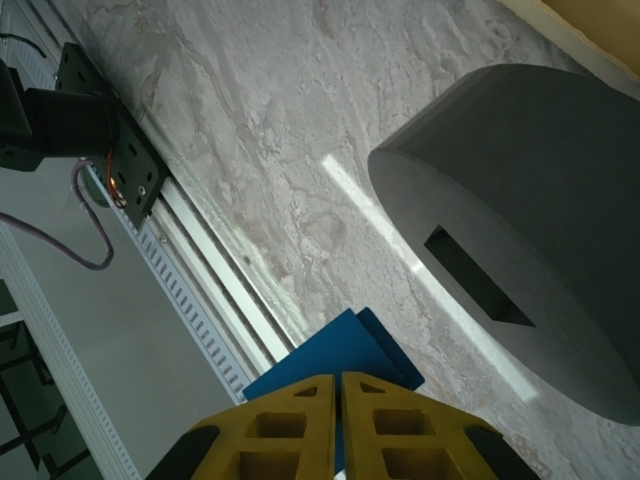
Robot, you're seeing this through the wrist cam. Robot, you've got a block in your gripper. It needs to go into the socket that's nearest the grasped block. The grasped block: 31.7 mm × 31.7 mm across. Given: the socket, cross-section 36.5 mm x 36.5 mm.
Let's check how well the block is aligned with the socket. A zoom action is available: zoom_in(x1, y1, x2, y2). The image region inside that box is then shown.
zoom_in(260, 100, 640, 480)
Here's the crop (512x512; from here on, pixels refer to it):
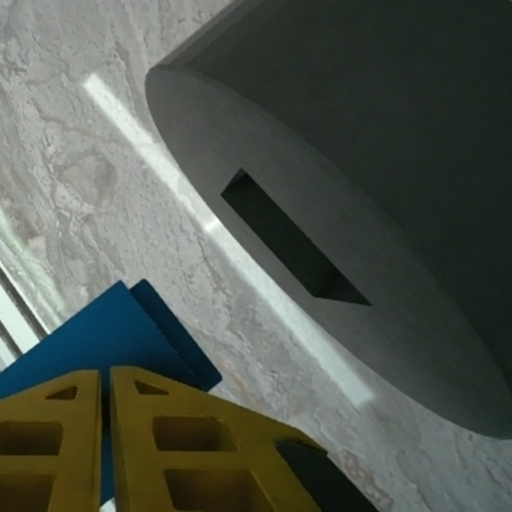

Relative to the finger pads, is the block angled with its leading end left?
no

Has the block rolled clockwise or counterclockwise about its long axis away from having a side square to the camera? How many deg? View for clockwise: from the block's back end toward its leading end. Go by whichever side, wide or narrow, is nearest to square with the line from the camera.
clockwise, 5°

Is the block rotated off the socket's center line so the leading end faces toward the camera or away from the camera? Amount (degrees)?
away, 6°

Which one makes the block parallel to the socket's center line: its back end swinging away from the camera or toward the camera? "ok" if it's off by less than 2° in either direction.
away

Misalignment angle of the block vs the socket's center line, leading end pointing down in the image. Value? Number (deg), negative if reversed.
1

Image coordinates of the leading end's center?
[177, 324]

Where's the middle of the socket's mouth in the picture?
[281, 239]

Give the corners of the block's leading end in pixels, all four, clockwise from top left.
[144, 276], [227, 381], [205, 366], [140, 282]

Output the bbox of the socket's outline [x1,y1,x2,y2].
[219, 166, 373, 306]

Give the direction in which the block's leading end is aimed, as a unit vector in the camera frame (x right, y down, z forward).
[0.80, -0.60, 0.08]

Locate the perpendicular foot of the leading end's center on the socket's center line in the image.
[177, 324]

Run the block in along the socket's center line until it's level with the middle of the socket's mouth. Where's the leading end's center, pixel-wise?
[282, 238]

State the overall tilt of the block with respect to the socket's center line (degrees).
6°
